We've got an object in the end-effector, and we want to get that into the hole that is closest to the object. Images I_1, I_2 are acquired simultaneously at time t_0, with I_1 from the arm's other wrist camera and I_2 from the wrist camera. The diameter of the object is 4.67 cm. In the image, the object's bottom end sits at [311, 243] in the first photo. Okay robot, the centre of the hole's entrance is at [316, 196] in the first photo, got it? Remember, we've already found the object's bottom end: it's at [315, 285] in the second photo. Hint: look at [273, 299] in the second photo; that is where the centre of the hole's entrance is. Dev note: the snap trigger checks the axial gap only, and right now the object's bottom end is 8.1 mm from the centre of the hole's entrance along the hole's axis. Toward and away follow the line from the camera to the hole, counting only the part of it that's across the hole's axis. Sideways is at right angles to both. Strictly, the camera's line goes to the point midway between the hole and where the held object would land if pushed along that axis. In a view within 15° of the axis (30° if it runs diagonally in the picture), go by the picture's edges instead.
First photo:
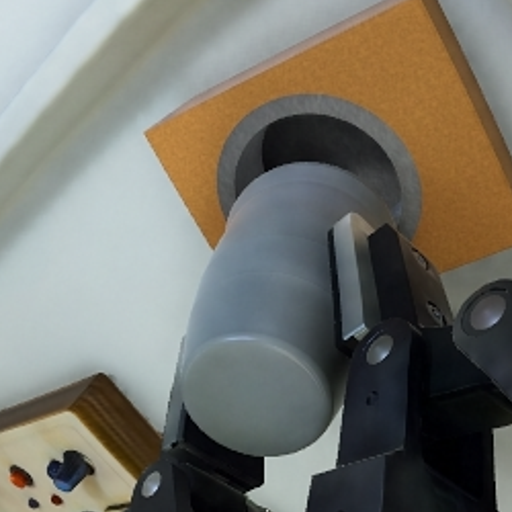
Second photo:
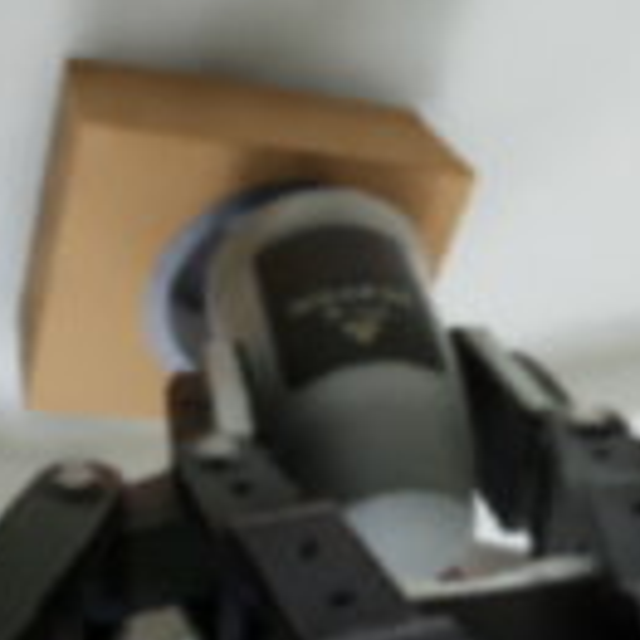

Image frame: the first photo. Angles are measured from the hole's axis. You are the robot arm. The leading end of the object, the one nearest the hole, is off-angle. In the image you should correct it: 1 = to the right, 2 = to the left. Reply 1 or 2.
1

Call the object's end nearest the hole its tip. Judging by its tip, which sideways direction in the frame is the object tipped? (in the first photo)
Left

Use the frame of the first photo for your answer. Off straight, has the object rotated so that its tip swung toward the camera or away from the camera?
Away from the camera

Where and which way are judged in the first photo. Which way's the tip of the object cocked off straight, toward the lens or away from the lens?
Away

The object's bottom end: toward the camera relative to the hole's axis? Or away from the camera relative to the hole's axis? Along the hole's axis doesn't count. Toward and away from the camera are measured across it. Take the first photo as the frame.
away

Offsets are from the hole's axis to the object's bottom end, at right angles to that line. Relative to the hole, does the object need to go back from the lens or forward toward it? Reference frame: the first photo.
Forward toward the lens, 9.3 mm.
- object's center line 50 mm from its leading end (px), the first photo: [276, 341]
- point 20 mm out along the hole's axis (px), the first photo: [297, 229]
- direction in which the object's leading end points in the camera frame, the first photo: [0.20, -0.19, 0.96]
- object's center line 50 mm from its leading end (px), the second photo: [364, 457]
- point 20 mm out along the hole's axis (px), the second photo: [299, 355]
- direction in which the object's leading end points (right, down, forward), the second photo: [0.00, -0.48, 0.88]
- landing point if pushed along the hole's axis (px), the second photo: [303, 264]
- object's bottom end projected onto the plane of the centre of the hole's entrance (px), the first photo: [318, 230]
